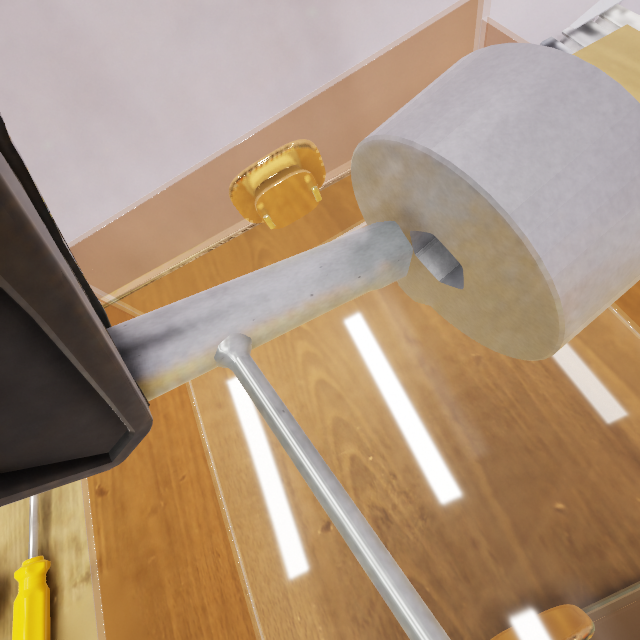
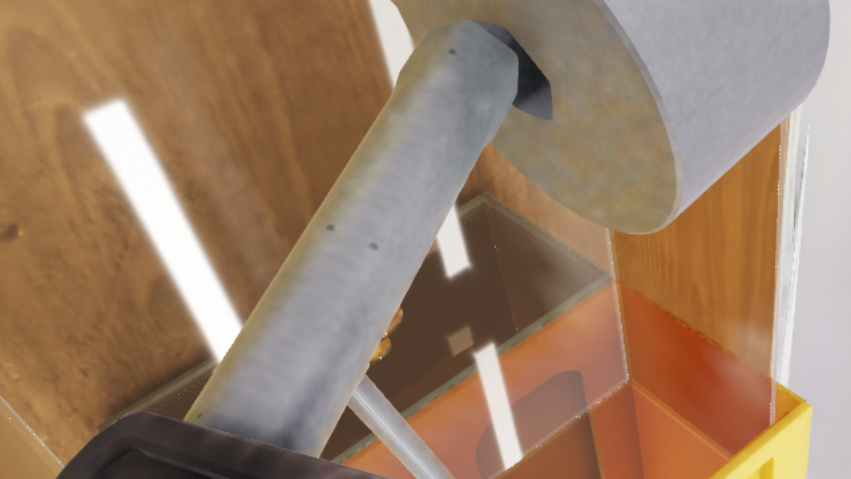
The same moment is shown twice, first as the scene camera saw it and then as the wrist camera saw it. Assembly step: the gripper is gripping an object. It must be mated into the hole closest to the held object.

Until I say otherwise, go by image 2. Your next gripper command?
Swing the object's rear end 16 deg up in the image and 23 deg away from the camera, pivoting on its leading end. Shift the object 4.8 mm down in the image and 9.0 mm away from the camera. Then guide it straight in.
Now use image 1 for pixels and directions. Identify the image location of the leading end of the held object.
[390, 249]
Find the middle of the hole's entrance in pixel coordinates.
[436, 259]
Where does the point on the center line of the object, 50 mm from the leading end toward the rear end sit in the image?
[217, 326]
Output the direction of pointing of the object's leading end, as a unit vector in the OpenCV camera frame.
[0.80, -0.40, 0.44]
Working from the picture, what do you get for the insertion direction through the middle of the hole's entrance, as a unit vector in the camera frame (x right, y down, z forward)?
[0.76, -0.65, 0.03]
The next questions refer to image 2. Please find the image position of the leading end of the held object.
[472, 62]
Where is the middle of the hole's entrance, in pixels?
[510, 70]
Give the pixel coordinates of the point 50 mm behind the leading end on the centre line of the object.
[311, 337]
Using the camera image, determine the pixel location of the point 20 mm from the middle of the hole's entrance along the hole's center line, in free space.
[419, 146]
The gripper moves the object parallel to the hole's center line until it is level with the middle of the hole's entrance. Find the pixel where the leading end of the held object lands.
[509, 32]
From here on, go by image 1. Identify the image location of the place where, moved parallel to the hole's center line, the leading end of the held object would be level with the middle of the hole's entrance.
[411, 231]
